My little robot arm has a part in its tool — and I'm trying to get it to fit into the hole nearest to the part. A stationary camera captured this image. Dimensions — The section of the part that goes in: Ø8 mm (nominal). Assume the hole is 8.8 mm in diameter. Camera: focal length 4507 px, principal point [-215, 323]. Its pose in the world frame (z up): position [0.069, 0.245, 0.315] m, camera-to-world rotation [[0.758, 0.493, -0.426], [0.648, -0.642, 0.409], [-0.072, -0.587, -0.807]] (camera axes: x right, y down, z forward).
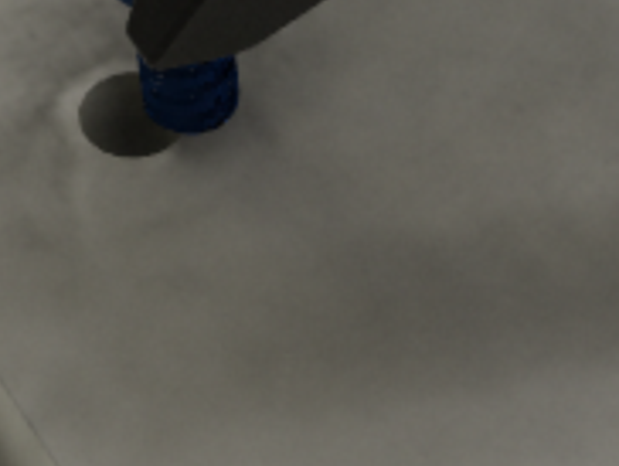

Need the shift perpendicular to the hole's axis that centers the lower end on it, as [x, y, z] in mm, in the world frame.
[-3.5, -3.3, 0.0]
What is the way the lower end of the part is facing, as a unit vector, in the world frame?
[0.01, 0.10, -1.00]
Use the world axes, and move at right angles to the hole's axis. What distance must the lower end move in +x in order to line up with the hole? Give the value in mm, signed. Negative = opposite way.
-3.5
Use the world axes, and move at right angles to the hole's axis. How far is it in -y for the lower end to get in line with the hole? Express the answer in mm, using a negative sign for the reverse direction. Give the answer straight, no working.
3.3
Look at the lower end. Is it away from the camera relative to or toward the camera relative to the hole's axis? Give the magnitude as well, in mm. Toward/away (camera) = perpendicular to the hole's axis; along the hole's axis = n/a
Away, 0.4 mm
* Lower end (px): [191, 98]
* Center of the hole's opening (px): [133, 113]
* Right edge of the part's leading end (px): [241, 95]
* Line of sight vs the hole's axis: 39°
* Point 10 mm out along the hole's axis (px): [131, 37]
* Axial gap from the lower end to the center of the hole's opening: 1.4 mm
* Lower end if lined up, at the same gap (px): [132, 103]
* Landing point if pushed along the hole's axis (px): [191, 108]
